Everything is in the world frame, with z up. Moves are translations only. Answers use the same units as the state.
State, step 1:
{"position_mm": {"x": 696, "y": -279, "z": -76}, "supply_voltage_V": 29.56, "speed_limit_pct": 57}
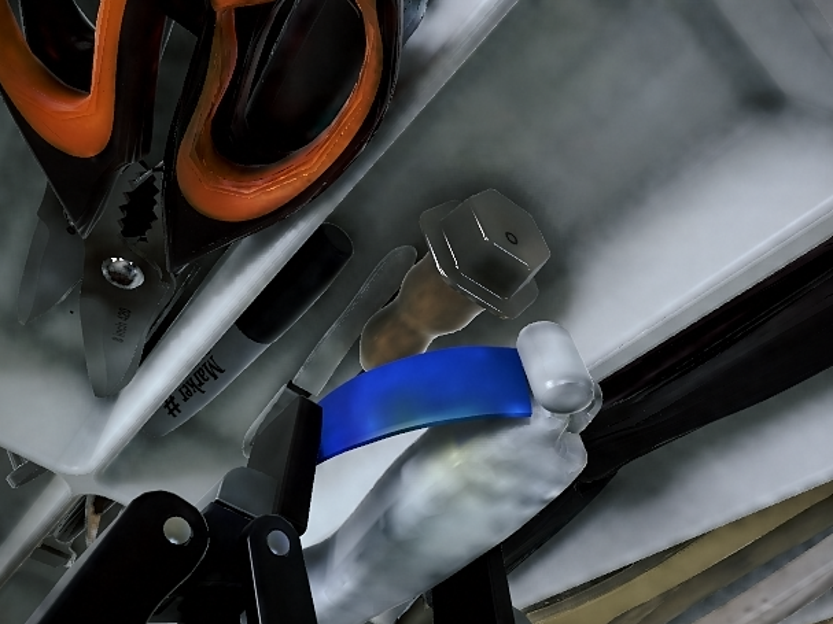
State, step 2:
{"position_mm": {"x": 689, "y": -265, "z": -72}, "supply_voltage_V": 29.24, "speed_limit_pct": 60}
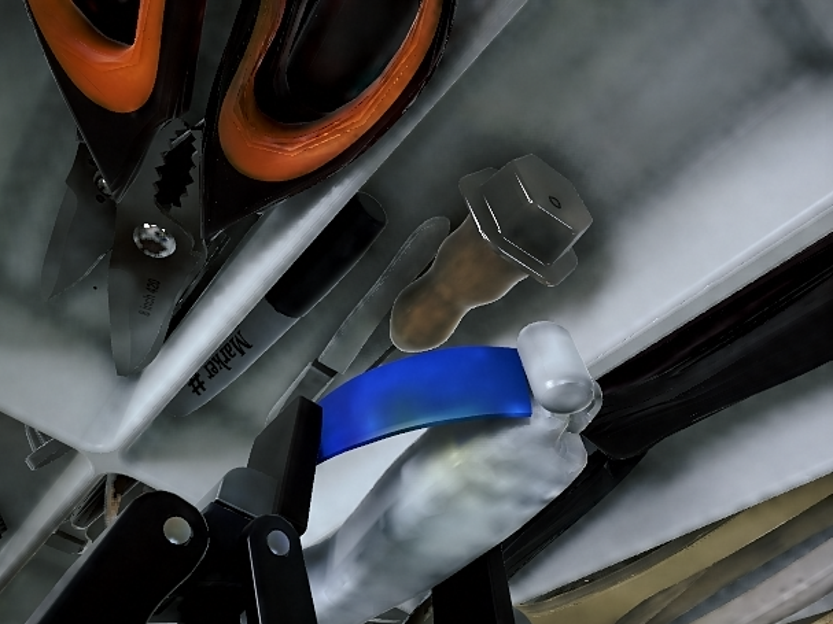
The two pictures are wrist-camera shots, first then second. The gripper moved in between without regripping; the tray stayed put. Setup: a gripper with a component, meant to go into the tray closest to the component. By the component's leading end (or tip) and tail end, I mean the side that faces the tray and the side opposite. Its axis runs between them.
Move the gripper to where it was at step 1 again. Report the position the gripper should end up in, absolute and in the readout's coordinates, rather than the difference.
{"x": 696, "y": -279, "z": -76}
